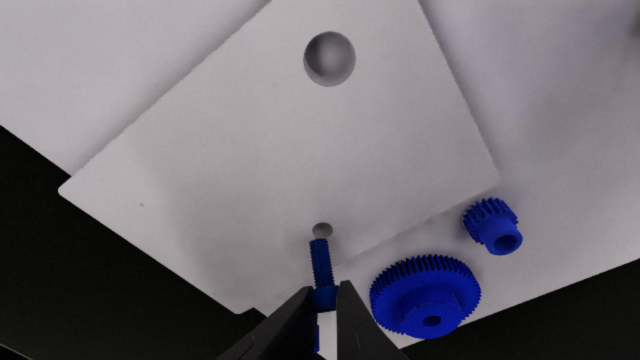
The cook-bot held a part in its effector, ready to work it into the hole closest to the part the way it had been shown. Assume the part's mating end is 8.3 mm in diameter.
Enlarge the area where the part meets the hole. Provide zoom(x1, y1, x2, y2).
zoom(260, 200, 390, 330)
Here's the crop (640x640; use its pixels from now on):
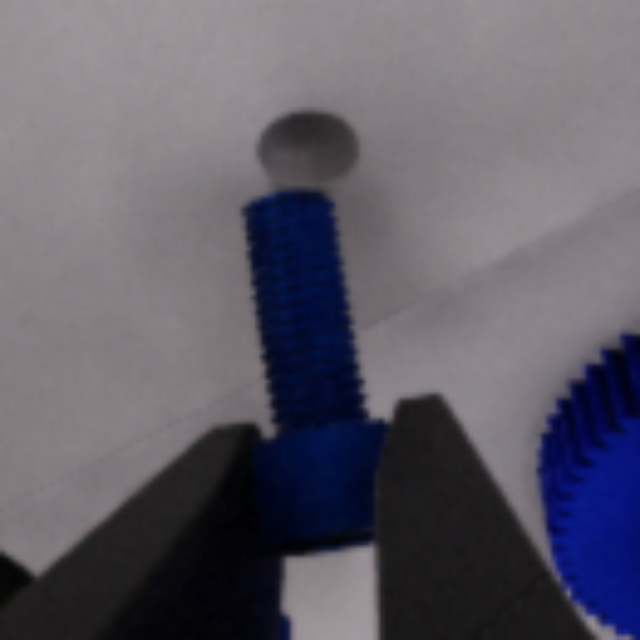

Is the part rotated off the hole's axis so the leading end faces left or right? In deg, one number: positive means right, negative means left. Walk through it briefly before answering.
Leading end at (287,205)
20 mm back along its center line: (324,437)
If it were straight, that would be at (292,387)
The difference has a component of 29.6 px right
At about 12.48 px/mm, that's 29.6 / 12.48 = 2.4 mm
Its back end leans asin(2.4 / 20) = 7° that way, so its leading end points left
Final answer: -7

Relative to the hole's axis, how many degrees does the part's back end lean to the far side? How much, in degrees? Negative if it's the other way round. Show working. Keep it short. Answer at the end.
If it were straight, the part would be seen about 44° from end-on
It's seen about 72° from end-on
Its back end leans 72 - 44 = 28° to the far side, so its leading end points to the near side
Final answer: 28

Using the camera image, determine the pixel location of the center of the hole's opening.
(308,151)

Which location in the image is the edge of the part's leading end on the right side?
(334,198)

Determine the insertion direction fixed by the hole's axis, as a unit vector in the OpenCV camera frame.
[-0.02, -0.55, 0.84]

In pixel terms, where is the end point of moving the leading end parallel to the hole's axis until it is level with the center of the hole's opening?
(286,154)

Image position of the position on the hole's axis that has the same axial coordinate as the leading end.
(310,202)
